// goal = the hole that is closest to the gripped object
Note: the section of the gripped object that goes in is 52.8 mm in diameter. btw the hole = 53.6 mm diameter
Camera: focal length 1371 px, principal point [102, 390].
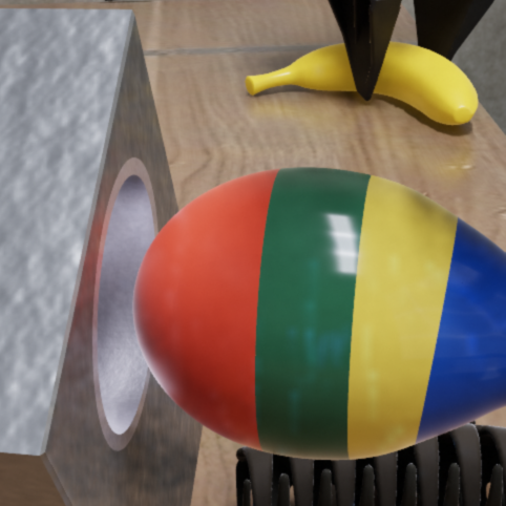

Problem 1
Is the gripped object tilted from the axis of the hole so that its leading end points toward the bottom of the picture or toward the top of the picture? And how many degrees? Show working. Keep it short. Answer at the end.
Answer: Leading end at [135, 293]
50 mm back along its center line: [384, 322]
If it were straight, that would be at [385, 307]
The difference has a component of 14.9 px toward the bottom of the picture
At about 5.13 px/mm, that's 14.9 / 5.13 = 2.9 mm
Its back end leans asin(2.9 / 50) = 3° that way, so its leading end points toward the top of the picture
Final answer: up, 3°
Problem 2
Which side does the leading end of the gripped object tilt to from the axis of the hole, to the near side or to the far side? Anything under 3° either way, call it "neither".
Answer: neither
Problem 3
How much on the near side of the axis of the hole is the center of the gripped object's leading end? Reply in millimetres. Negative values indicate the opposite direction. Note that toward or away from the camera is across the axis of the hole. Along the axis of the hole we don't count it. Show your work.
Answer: Leading end at [135, 293], hole at [129, 305]
Gap along the axis ≈ 2.3 mm
Pushed straight in, it lands at [124, 293]
Its miss has a component of 5.1 px to the near side
Scale that way ≈ 1.07 px/mm
Offset = 5.1 / 1.07 = 4.8 mm
Final answer: 4.8
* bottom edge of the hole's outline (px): [121, 433]
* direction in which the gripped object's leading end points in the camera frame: [-0.97, -0.13, 0.21]
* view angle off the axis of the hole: 77°
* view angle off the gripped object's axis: 79°
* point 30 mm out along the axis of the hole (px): [273, 313]
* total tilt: 3°
